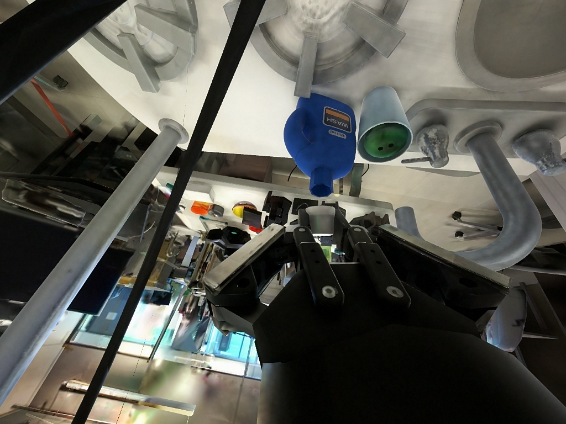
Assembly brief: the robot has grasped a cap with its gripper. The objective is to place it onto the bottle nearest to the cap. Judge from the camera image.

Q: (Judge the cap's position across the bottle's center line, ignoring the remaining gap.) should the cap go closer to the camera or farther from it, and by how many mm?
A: closer to the camera, 10.2 mm

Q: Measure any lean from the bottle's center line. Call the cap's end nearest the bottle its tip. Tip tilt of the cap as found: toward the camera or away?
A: As found, the tip is tilted 20° toward the camera.

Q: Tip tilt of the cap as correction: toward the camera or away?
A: As correction, the tip should be tilted 20° away from the camera.

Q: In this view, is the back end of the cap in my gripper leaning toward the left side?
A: No

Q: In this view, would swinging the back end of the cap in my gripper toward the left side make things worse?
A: No

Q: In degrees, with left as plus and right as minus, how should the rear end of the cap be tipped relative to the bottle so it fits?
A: +5°
